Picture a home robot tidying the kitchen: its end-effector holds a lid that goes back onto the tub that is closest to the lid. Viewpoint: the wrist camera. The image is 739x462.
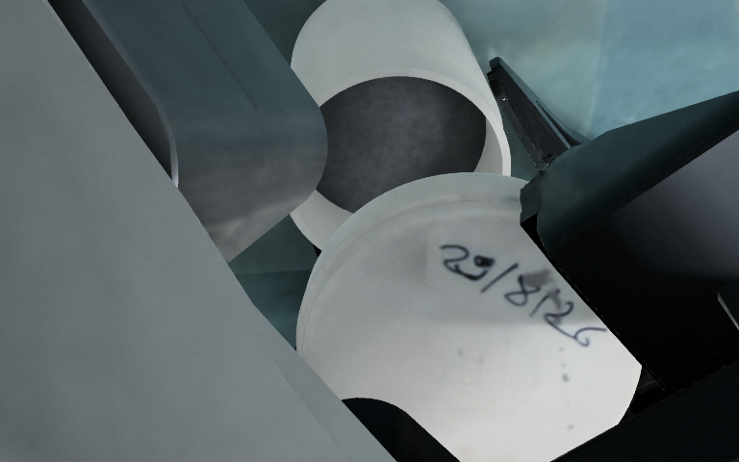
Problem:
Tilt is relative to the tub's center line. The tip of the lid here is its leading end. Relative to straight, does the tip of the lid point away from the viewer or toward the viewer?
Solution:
away
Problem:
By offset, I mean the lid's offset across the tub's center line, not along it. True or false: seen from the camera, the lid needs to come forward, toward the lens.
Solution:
True
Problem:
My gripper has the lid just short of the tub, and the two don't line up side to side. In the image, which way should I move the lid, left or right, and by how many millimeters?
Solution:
Left, 8.6 mm
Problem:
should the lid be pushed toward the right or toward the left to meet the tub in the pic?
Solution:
toward the left
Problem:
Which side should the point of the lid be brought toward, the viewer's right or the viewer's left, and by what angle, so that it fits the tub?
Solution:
The viewer's left, 4°
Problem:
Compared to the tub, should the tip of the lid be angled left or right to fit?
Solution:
Left.
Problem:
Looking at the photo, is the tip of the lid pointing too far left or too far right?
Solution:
It's pointing too far right.
